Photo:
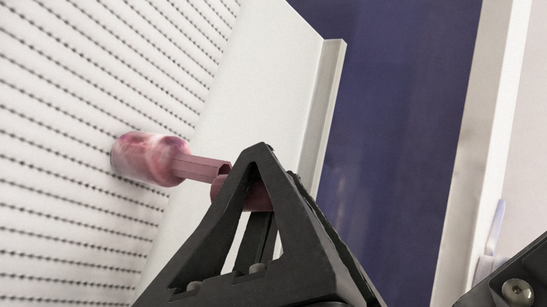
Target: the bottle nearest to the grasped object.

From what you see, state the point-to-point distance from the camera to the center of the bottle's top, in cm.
18.1 cm
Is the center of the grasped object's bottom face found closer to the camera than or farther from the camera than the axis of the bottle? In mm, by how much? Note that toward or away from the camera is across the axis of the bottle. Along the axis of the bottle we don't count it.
6.2 mm closer
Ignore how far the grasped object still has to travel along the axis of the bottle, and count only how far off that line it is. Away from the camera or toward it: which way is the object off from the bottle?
toward
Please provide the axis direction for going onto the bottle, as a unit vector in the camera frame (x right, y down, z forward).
[-0.82, -0.12, 0.56]
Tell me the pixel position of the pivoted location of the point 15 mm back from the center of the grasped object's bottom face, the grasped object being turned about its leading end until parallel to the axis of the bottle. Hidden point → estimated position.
(248, 199)
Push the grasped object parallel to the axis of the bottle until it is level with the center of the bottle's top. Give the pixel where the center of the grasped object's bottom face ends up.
(211, 191)
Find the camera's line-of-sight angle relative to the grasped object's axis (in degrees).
49
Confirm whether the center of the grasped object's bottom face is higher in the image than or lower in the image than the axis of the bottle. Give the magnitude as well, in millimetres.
8.9 mm lower
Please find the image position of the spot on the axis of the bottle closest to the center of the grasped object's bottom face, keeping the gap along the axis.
(234, 175)
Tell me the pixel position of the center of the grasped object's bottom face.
(221, 193)
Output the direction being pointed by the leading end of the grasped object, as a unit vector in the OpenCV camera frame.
[-0.84, 0.07, 0.54]
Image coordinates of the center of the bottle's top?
(224, 173)
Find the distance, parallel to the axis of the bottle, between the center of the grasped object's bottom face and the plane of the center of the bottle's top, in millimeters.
5.9 mm
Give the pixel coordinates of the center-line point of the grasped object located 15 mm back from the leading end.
(249, 192)
